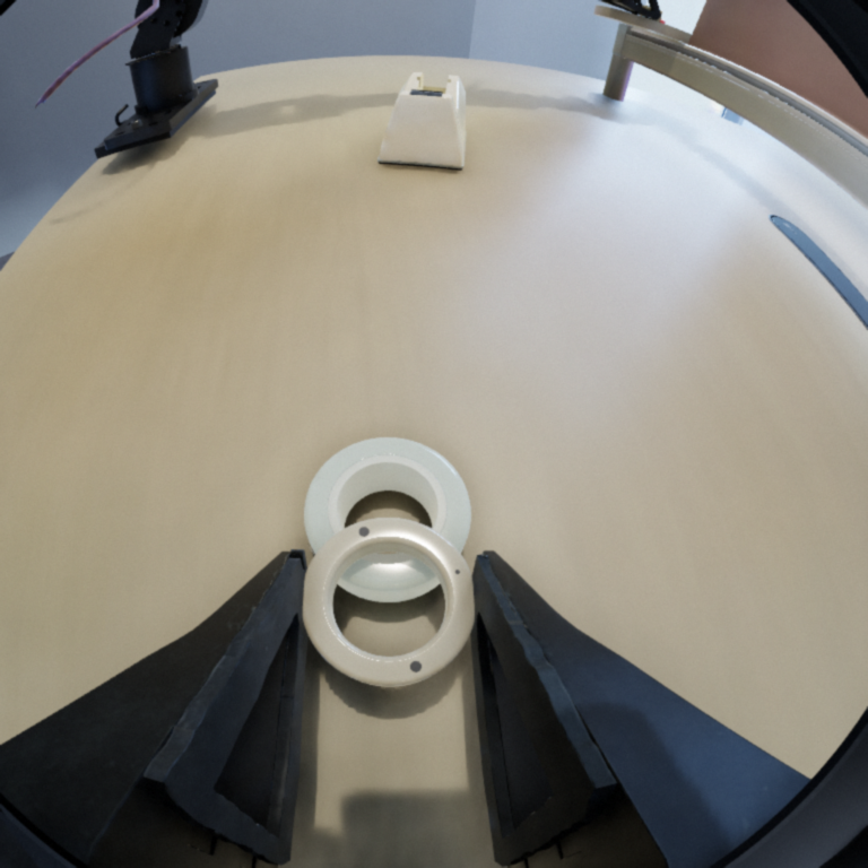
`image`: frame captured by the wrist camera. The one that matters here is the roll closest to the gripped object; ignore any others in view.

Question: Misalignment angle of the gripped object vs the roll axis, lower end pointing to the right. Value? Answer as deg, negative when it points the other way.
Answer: 0

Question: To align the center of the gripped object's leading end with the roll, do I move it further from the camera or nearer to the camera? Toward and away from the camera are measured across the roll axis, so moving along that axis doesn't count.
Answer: further

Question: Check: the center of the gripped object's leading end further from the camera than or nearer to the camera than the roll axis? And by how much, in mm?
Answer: nearer, 25.9 mm
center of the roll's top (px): (387,506)
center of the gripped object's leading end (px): (389,604)
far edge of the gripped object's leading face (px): (384,528)
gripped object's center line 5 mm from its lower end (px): (388,600)
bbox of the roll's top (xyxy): [304, 435, 470, 588]
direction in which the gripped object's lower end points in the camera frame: [-0.07, 0.56, 0.82]
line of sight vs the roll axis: 24°

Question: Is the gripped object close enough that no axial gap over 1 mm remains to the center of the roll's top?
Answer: yes
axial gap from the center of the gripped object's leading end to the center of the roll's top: 0.7 mm
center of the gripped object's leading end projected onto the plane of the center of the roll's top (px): (389,605)
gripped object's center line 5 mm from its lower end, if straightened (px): (388,600)
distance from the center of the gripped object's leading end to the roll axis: 25.9 mm
